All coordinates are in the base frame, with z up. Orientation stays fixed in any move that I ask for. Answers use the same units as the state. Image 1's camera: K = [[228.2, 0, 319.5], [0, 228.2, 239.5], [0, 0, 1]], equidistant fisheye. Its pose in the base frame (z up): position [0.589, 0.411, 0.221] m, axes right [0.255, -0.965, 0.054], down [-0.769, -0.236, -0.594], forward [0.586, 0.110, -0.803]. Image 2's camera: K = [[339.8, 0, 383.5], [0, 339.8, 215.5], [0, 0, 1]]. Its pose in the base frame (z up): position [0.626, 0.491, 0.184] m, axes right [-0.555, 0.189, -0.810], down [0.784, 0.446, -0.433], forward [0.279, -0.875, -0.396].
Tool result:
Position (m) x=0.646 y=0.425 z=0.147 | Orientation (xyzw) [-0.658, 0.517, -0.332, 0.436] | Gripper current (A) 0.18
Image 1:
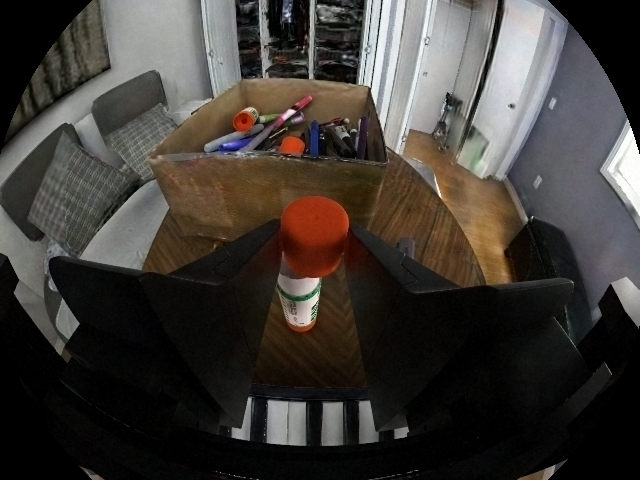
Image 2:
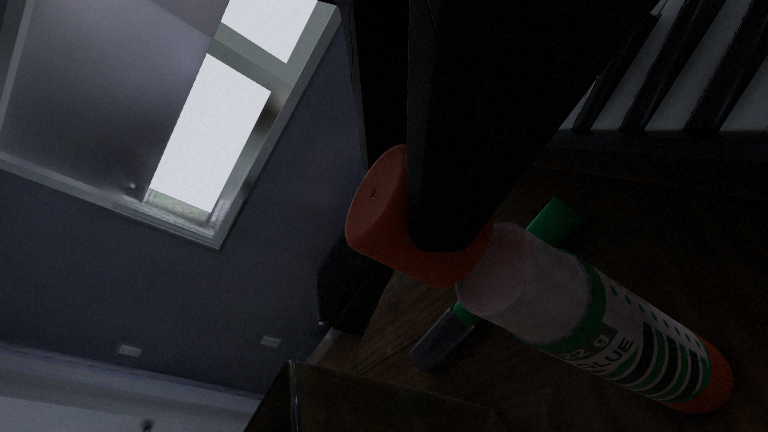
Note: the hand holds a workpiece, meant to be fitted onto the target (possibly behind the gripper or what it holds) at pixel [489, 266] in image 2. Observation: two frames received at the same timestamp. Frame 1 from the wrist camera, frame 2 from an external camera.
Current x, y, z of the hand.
x=0.646 y=0.425 z=0.147
